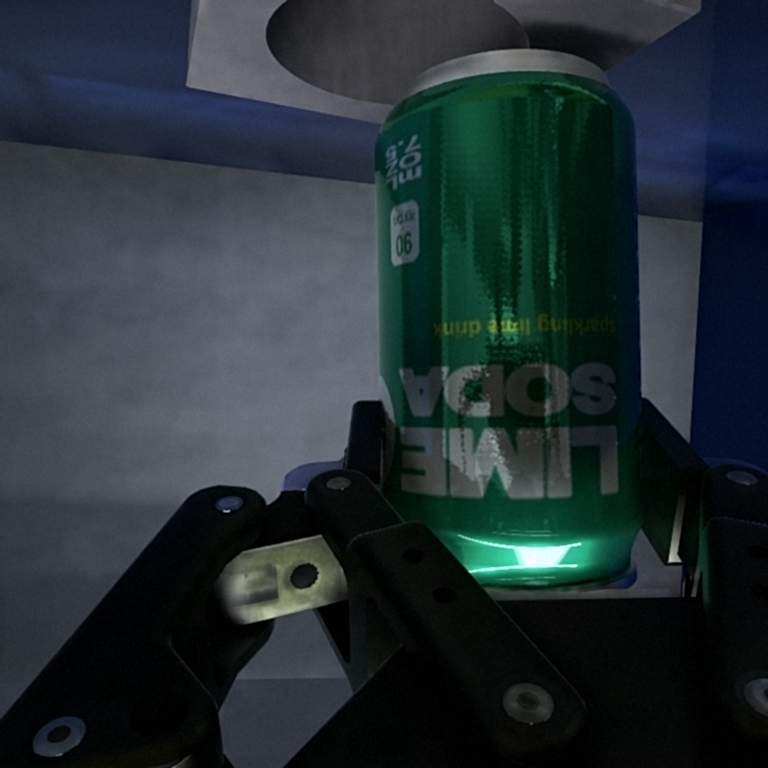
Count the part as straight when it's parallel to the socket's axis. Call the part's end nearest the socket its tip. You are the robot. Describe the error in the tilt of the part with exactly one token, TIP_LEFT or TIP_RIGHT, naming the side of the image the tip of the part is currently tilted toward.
TIP_LEFT
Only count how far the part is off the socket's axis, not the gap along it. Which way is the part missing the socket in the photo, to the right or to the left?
It's missing it to the right.
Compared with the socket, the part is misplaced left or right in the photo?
Right
